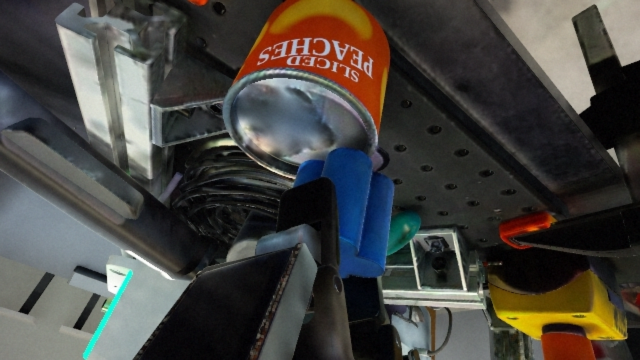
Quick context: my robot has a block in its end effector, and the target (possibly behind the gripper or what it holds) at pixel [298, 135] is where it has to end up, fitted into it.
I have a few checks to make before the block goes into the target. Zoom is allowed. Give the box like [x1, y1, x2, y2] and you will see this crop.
[170, 0, 530, 360]
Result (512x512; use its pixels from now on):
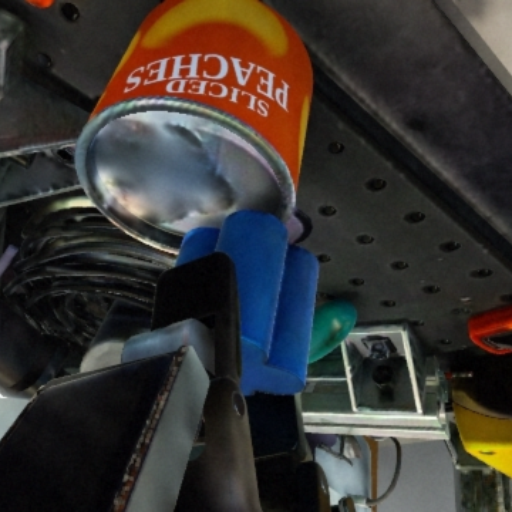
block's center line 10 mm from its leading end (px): (244, 280)
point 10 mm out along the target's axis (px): (173, 219)
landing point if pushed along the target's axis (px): (251, 249)
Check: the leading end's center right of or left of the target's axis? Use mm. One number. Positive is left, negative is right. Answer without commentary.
-24.6
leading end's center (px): (250, 254)
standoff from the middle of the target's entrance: 1.8 mm
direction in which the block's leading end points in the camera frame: [0.22, -0.79, 0.57]
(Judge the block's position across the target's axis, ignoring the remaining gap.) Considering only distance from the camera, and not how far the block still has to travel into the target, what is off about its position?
It is too far from the camera
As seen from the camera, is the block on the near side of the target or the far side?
far
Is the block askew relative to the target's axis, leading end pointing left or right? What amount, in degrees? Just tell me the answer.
0.3 degrees right
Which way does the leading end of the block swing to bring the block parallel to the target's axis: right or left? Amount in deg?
0.3 degrees left
